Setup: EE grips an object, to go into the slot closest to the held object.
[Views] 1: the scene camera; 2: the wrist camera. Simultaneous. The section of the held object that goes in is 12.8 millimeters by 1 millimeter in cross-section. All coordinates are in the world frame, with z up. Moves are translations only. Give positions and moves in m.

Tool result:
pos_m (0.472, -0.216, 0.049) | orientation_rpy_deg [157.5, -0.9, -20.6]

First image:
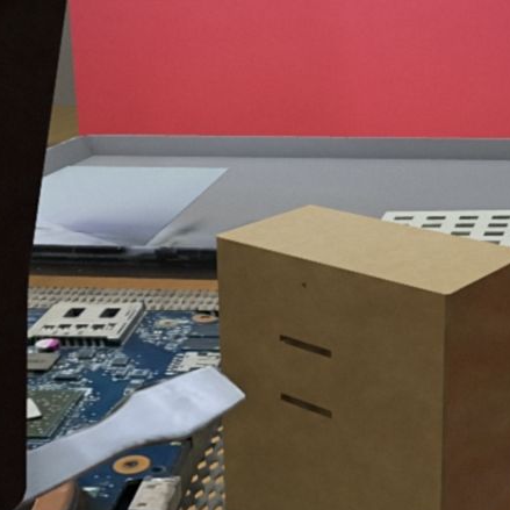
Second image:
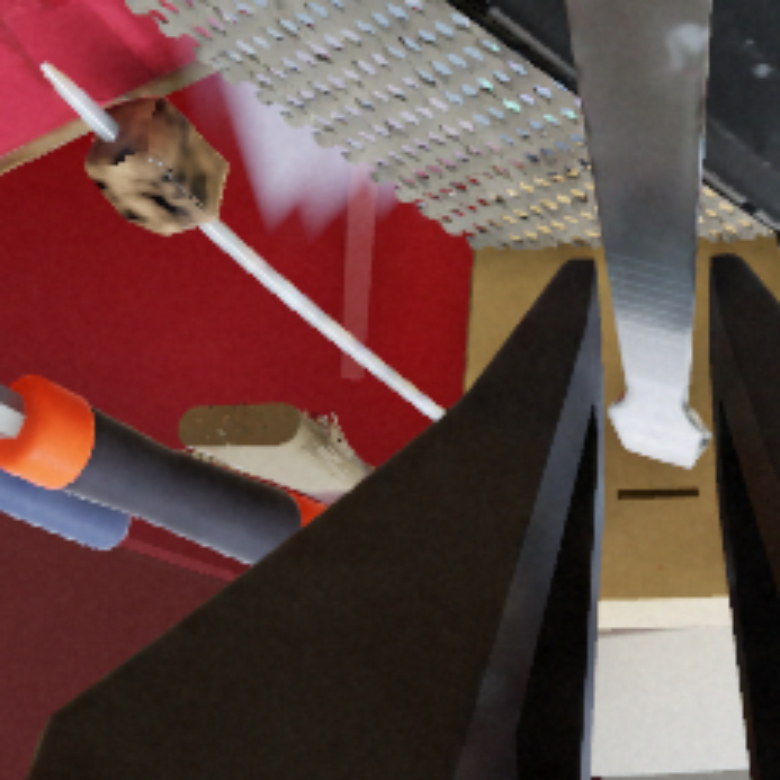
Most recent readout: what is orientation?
[157.5, -0.9, -20.6]
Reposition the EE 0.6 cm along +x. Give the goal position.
(0.478, -0.216, 0.049)
